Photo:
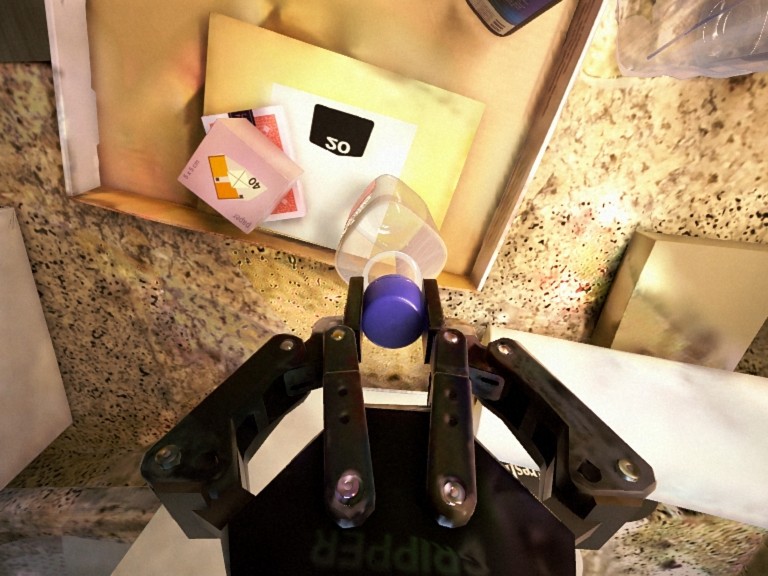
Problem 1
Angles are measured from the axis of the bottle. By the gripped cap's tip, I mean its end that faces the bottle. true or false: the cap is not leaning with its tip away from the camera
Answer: true
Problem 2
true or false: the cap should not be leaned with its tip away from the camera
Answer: false
